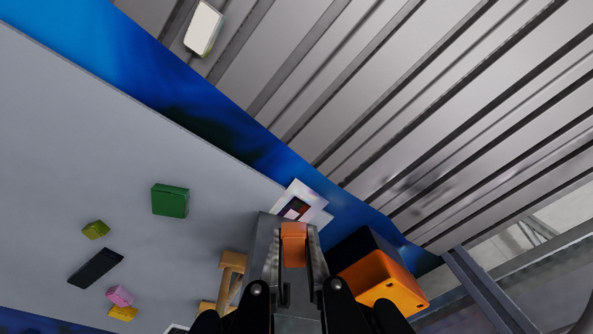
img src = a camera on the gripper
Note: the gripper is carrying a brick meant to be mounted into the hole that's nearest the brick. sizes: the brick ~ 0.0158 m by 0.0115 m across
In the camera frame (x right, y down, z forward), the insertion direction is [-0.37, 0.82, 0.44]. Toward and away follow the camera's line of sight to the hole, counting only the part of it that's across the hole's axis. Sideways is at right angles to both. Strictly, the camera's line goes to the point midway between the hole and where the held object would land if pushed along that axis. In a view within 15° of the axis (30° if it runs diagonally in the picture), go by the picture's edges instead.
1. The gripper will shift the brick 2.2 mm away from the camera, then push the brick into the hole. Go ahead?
Not yet. That move goes the wrong way. Swing the brick's tail end 19° right and 13° away from the camera, pivoting on its leading end. Shift the brick 2.2 mm towards the camera. Then push it straight in.

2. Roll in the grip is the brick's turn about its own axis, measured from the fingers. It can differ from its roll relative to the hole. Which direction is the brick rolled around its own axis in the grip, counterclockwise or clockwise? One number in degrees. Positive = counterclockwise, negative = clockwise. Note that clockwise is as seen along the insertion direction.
-2
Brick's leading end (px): [294, 260]
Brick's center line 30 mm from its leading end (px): [293, 231]
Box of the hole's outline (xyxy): [260, 279, 287, 306]
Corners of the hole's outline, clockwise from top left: [262, 279], [287, 284], [287, 306], [260, 301]
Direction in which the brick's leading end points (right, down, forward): [0.02, 0.85, 0.53]
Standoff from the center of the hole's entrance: 36.9 mm
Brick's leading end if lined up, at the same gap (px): [292, 262]
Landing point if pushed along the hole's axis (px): [277, 291]
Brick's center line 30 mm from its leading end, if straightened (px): [312, 231]
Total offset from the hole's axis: 2.5 mm
